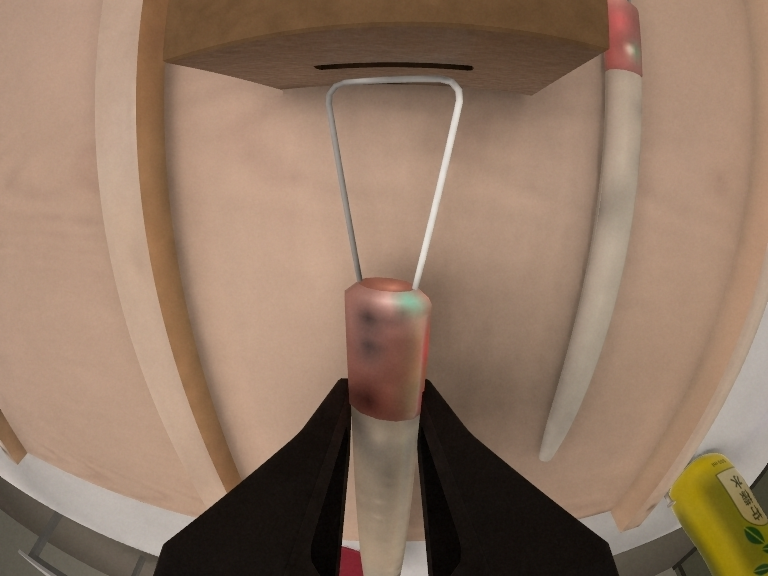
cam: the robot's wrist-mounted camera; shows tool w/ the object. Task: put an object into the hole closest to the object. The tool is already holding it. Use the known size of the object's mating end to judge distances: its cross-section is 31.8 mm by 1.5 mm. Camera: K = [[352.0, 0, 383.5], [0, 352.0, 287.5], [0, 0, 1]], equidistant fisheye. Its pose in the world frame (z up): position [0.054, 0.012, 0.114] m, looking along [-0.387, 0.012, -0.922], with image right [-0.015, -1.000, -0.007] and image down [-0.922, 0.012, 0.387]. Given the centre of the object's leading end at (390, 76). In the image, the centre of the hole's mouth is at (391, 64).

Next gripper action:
Twist the object 8° clockwise, as seen from its rear end. Then slide it straight in.
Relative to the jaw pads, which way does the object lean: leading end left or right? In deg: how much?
0°
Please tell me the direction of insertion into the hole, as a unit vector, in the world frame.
[1.00, -0.05, 0.00]
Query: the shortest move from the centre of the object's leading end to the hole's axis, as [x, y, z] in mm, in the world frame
[0.0, -0.1, 1.2]
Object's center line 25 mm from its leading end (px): (389, 184)
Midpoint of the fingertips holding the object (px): (383, 393)
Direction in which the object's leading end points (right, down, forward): [0.01, -0.92, -0.39]
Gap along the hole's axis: 0.2 cm
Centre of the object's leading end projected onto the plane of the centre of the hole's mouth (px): (391, 66)
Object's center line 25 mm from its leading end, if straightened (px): (387, 184)
